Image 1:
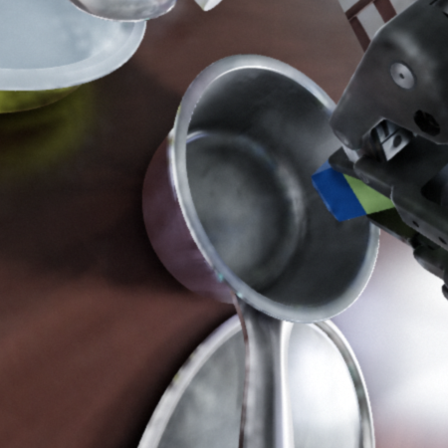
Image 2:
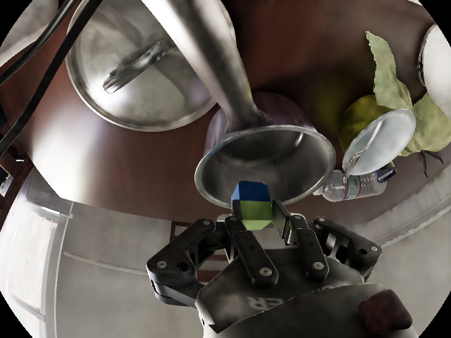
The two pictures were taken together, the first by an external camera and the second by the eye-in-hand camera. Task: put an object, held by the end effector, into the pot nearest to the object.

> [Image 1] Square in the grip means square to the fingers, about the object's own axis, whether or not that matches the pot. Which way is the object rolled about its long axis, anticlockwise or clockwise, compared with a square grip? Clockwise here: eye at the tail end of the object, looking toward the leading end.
clockwise
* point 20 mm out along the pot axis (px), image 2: (270,197)
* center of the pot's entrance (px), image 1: (301,175)
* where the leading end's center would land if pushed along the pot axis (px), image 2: (248,185)
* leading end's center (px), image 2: (248,187)
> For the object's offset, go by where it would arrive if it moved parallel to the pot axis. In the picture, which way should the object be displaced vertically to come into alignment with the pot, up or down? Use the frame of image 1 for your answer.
Up
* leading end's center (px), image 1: (330,188)
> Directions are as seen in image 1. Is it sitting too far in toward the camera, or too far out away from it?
Too far out away from it
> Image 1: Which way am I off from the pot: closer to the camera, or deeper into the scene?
Deeper into the scene.
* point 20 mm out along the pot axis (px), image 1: (327,163)
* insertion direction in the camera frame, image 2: [-0.04, -0.81, 0.59]
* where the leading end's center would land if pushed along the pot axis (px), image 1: (327,189)
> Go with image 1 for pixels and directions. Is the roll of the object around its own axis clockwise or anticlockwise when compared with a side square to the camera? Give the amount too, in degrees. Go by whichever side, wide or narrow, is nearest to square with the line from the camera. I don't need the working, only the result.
18.3° anticlockwise
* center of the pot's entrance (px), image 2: (267,180)
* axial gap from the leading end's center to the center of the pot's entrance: 0.2 cm
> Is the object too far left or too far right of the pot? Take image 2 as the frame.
left
